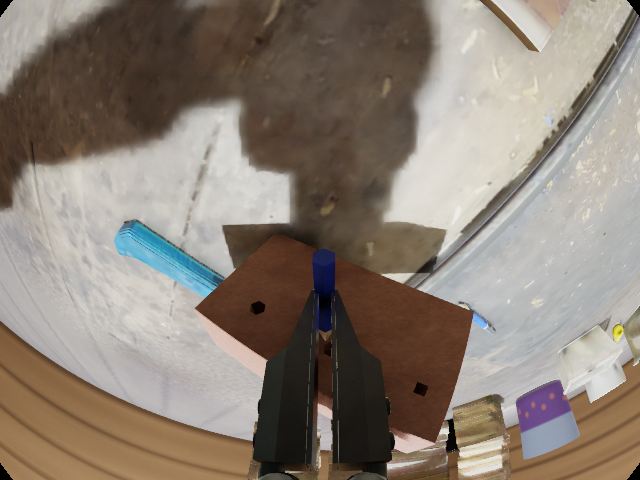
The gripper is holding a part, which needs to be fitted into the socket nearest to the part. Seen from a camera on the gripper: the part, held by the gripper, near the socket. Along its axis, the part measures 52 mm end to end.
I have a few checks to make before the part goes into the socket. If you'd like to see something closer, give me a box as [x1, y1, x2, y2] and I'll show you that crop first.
[270, 280, 370, 380]
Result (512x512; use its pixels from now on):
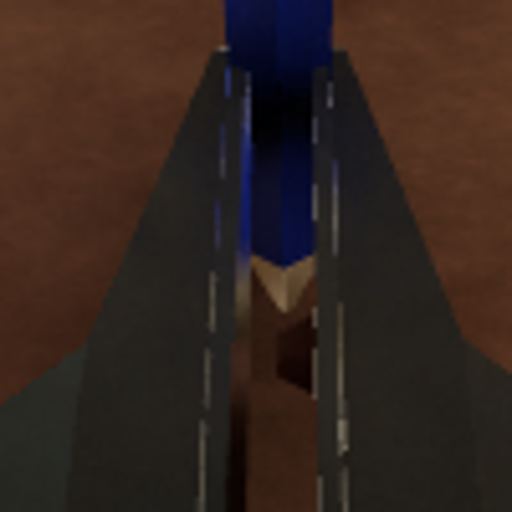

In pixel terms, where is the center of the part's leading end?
(286,307)

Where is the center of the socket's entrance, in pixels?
(320,353)

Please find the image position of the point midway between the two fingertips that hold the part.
(281,51)

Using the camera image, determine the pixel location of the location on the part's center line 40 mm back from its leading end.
(279,14)

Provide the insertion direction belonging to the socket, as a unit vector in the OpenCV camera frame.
[0.00, 0.76, 0.65]

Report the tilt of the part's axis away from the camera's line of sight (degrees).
29 deg

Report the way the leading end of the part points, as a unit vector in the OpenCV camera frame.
[0.03, 0.77, 0.64]

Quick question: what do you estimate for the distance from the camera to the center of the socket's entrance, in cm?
12.9 cm

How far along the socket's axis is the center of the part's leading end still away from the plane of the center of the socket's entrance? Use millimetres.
5.8 mm

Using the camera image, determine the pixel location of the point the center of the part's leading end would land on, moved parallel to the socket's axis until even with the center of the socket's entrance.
(285,335)

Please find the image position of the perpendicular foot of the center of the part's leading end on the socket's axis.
(322,325)
